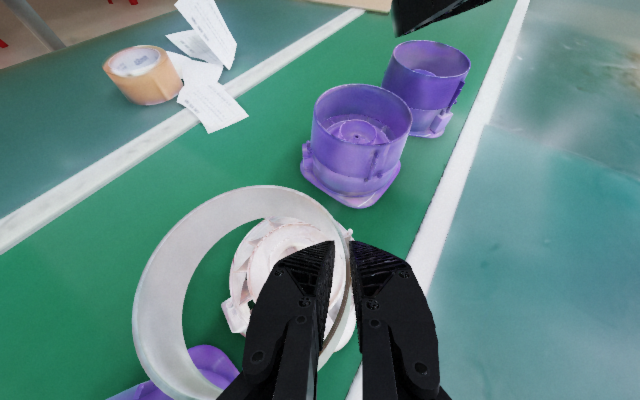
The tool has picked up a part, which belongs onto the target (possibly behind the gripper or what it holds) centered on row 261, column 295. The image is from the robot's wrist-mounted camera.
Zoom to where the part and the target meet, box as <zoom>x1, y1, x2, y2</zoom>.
<zoom>100, 90, 410, 400</zoom>
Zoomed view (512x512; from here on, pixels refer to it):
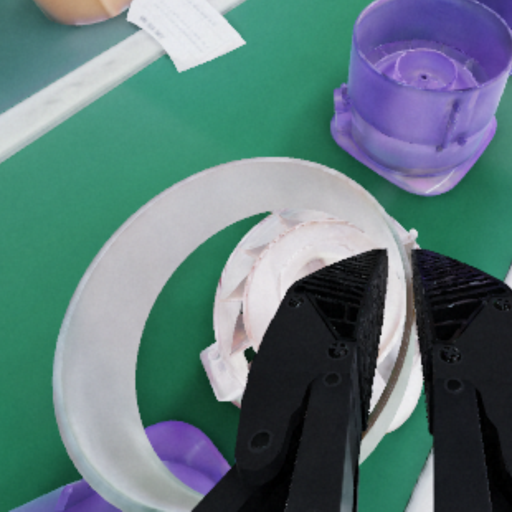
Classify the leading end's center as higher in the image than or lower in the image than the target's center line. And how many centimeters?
lower, 2.3 cm
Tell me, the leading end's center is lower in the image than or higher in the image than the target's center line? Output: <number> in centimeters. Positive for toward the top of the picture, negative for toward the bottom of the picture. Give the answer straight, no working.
-2.3
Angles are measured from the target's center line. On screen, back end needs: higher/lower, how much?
Lower, 4°
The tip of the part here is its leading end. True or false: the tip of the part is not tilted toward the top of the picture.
True
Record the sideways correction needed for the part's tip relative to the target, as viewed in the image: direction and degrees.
Left, 4°
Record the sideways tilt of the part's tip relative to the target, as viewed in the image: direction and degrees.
Right, 4°
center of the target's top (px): (323, 283)
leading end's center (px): (275, 323)
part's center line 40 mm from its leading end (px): (248, 296)
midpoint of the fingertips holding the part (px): (399, 258)
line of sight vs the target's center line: 16°
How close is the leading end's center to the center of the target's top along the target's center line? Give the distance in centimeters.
Hard to tell from this far: probably 0.6 to 2.6 cm. A closer look would help.
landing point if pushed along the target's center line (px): (282, 329)
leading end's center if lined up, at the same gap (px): (321, 274)
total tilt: 6°
